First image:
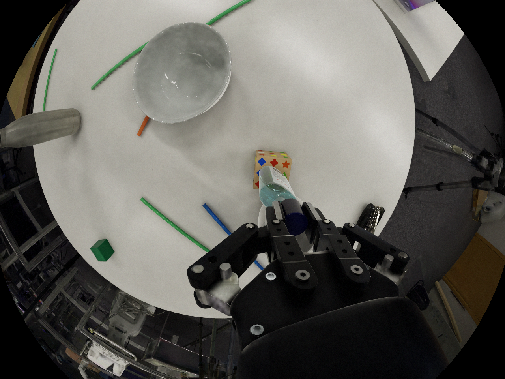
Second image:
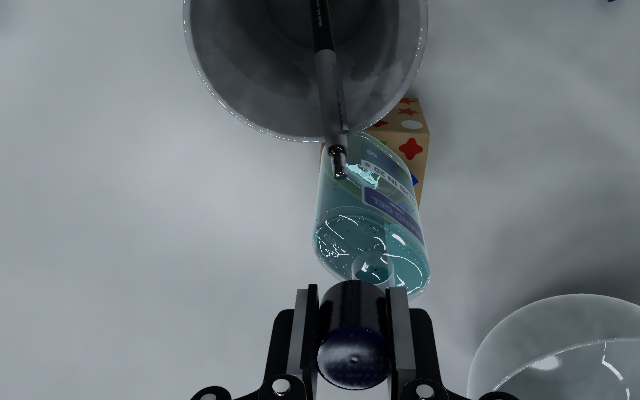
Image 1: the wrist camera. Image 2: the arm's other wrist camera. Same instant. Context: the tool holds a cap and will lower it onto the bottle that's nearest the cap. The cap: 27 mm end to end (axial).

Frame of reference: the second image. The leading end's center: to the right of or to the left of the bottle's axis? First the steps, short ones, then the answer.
Leading end at (354, 308), bottle at (372, 268)
Gap along the axis ≈ 19.1 mm
Pushed straight on, it lands at (354, 275)
Its miss has a component of 17.5 px left
Scale that way ≈ 2.71 px/mm
Offset = 17.5 / 2.71 = 6.5 mm
Answer: Left

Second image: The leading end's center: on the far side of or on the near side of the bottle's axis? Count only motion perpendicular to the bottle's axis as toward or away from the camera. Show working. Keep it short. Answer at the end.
The second image: leading end at (354, 308), bottle at (372, 268)
The first image: leading end at (289, 209), bottle at (280, 203)
Let g be the gap along the axis, d the offset away from the second image's camera, and s the offset to the right in the second image
s ≈ -6.5 mm
In the second image it looks 13.7 mm out along the axis: 0.58 g + 0.81 d + 0.02 s = 13.7
In the first image it looks 7.3 mm out along the axis: 0.44 g - 0.86 d - 0.26 s = 7.3
Solving: g = 19.2 mm, d = 3.3 mm
Answer: Far side
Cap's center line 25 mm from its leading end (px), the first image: (294, 224)
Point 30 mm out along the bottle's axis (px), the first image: (283, 217)
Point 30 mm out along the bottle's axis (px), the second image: (374, 322)
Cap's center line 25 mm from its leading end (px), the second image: (354, 357)
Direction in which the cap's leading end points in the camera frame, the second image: [0.07, -0.41, 0.91]
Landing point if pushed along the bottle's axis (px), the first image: (286, 201)
